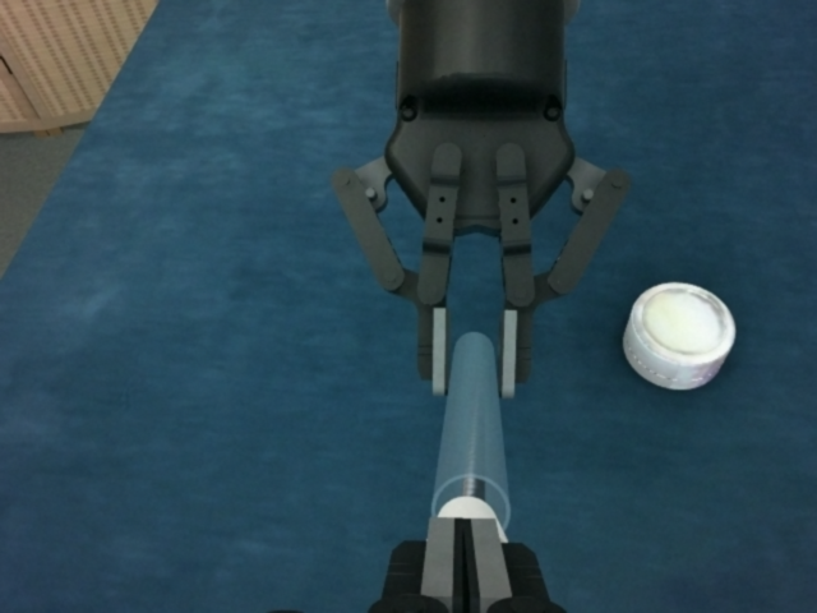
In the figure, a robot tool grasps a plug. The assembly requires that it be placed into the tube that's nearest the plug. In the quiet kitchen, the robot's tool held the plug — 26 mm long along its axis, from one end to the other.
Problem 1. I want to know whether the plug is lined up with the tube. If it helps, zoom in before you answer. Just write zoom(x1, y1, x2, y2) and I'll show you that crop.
zoom(400, 430, 550, 580)
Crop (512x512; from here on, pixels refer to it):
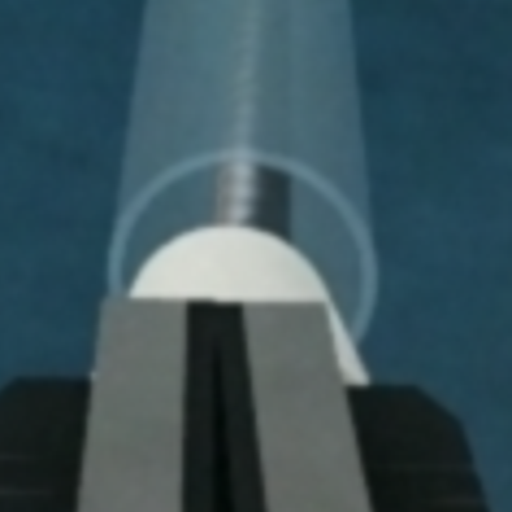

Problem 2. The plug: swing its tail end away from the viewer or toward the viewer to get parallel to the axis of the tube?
Away

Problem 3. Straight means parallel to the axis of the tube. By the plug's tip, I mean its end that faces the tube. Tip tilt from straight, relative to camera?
5° away from the camera.

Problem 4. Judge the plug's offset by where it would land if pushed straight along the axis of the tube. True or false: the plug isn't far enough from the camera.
True

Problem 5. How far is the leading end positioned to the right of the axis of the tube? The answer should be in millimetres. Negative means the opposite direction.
-0.9

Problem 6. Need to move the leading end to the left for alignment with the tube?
No
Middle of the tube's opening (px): (241, 280)
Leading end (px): (229, 326)
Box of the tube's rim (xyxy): [124, 166, 359, 392]
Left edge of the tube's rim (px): (122, 275)
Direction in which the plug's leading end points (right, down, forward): [0.08, -0.07, 0.99]
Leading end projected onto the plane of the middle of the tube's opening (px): (230, 241)
